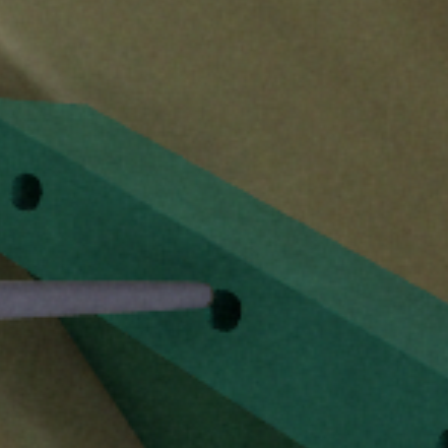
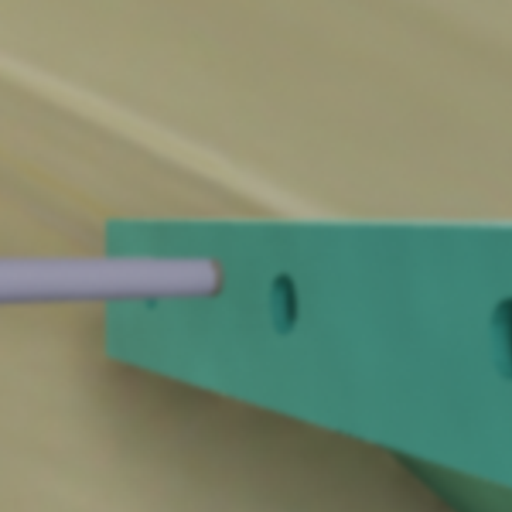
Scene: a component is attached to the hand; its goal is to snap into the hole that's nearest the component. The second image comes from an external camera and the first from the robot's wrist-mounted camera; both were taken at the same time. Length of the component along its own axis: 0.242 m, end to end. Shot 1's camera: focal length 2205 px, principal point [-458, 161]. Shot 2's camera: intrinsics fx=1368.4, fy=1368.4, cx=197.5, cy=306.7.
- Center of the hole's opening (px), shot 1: [222, 310]
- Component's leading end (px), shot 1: [203, 295]
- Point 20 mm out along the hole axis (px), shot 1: [146, 312]
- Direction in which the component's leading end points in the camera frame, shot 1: [0.76, 0.03, 0.64]
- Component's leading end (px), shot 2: [217, 277]
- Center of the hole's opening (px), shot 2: [283, 304]
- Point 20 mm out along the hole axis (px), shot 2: [103, 309]
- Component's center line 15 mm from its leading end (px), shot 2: [79, 279]
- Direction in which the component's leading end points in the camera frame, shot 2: [0.93, -0.02, 0.37]
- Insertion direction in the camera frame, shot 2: [0.93, -0.02, 0.36]
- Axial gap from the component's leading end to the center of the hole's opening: 7.7 mm
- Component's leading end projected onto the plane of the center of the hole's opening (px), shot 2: [284, 276]
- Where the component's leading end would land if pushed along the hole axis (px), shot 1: [232, 294]

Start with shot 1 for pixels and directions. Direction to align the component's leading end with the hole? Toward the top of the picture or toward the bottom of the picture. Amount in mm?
2.5 mm down

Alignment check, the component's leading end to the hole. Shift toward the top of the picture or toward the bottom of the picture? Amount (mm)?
2.5 mm down

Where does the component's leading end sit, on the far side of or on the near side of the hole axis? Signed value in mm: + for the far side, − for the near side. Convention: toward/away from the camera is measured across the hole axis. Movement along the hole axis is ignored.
-1.8

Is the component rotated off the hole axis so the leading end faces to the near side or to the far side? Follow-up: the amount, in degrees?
0.3° to the far side

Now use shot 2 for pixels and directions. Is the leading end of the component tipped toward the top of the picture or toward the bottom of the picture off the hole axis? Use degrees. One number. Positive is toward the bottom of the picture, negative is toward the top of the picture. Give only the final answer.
0.0
